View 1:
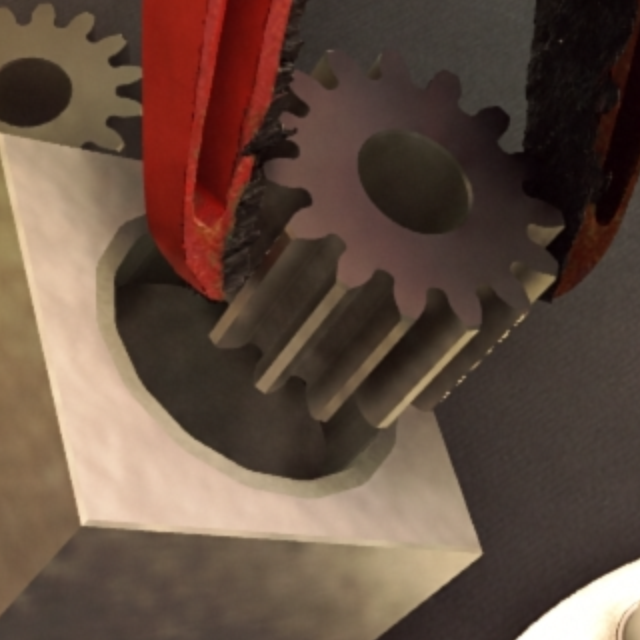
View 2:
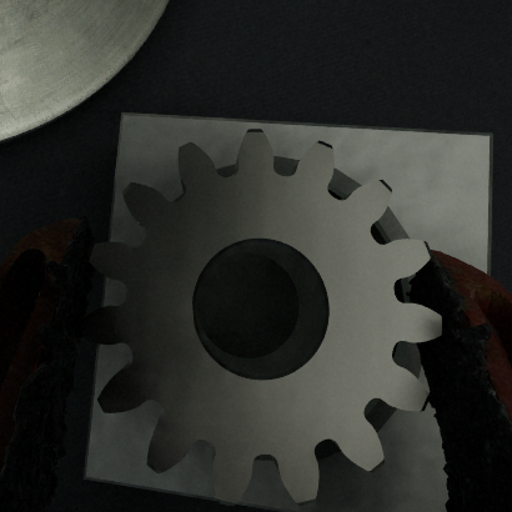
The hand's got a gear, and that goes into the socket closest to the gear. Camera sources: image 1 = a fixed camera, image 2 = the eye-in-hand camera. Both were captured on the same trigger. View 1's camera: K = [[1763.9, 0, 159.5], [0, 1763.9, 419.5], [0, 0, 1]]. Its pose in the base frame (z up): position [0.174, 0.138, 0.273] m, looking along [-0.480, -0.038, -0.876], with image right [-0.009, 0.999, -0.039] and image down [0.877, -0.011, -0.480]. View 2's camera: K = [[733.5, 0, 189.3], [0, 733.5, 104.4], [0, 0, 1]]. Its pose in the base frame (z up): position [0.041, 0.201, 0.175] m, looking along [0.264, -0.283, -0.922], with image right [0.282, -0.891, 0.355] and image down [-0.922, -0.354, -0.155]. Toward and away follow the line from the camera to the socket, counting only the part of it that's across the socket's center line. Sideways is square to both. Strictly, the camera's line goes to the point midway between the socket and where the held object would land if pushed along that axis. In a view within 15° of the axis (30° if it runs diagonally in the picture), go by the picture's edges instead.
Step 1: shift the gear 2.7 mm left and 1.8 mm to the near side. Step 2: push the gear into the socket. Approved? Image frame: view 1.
Not yet. Swing the gear's back end 3.2 degrees right and 10.4 degrees to the far side, pivoting on its leading end. Then make that move, and push it straight in.
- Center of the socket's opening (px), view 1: (252, 345)
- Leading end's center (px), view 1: (329, 290)
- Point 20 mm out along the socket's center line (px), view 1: (330, 259)
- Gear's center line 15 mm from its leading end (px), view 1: (378, 228)
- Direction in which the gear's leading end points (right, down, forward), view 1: [-0.34, 0.47, 0.81]
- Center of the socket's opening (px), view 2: (276, 304)
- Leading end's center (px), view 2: (247, 304)
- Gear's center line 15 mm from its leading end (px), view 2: (254, 306)
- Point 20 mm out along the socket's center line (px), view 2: (265, 315)
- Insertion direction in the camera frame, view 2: [0.19, 0.18, 0.96]
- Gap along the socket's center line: 14.8 mm
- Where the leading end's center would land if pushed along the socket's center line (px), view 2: (258, 297)
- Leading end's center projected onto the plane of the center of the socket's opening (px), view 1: (272, 352)
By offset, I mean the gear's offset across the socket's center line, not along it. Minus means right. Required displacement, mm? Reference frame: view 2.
-3.1 mm
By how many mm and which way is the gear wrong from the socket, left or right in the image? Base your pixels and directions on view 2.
3.1 mm left
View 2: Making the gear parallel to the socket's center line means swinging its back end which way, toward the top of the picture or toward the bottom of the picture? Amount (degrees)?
3.8 degrees down
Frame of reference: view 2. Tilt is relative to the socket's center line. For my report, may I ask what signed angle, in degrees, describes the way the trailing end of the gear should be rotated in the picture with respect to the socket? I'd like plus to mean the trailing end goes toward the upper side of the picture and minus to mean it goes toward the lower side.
-3.8°
